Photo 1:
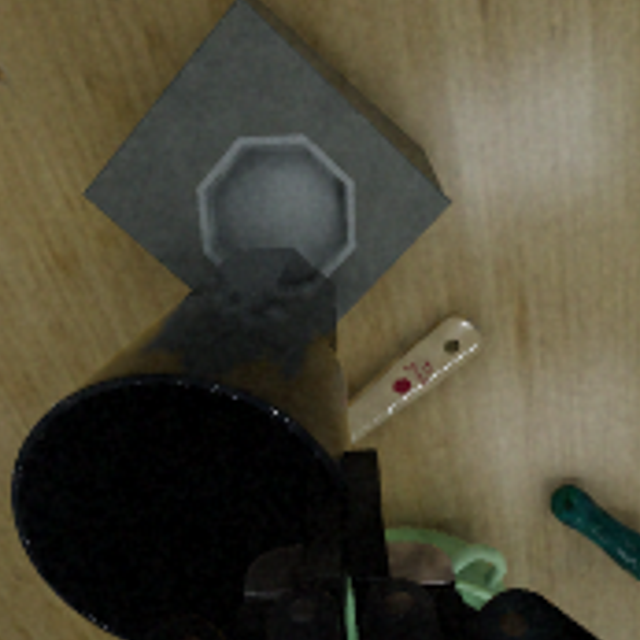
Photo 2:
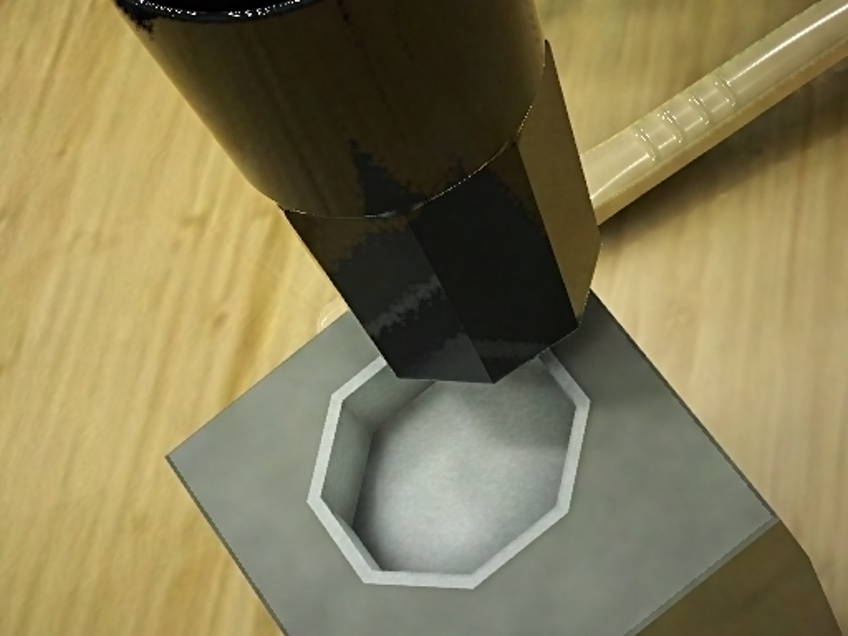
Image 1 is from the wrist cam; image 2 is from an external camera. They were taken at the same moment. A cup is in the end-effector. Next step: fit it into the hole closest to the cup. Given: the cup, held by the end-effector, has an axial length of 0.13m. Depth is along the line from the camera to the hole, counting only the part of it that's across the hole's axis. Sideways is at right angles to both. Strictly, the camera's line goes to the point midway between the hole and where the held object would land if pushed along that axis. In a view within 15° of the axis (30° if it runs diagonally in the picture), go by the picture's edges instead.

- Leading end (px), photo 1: (271, 310)
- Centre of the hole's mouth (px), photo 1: (277, 217)
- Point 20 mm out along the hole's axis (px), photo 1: (271, 223)
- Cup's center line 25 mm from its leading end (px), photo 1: (260, 336)
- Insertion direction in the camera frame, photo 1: [0.04, -0.29, 0.96]
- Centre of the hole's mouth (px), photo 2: (446, 452)
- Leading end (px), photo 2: (477, 283)
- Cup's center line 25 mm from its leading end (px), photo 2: (443, 211)
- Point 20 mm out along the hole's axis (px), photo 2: (408, 409)
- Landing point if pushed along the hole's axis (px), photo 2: (494, 304)
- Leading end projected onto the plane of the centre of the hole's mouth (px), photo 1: (274, 305)

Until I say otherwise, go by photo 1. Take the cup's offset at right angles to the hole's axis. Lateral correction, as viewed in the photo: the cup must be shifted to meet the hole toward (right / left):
Right

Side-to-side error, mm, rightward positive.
-1.7 mm

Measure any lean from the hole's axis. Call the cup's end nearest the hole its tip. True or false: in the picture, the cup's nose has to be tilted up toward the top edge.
False

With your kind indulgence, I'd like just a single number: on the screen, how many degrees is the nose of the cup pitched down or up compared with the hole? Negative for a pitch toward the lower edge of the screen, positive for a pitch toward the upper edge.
+9°

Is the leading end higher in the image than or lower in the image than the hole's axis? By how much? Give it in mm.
Lower, 34.0 mm

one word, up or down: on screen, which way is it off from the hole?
down

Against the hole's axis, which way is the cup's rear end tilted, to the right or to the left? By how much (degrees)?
Left, 4 degrees

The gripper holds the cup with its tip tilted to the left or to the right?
The tip is tilted to the right.
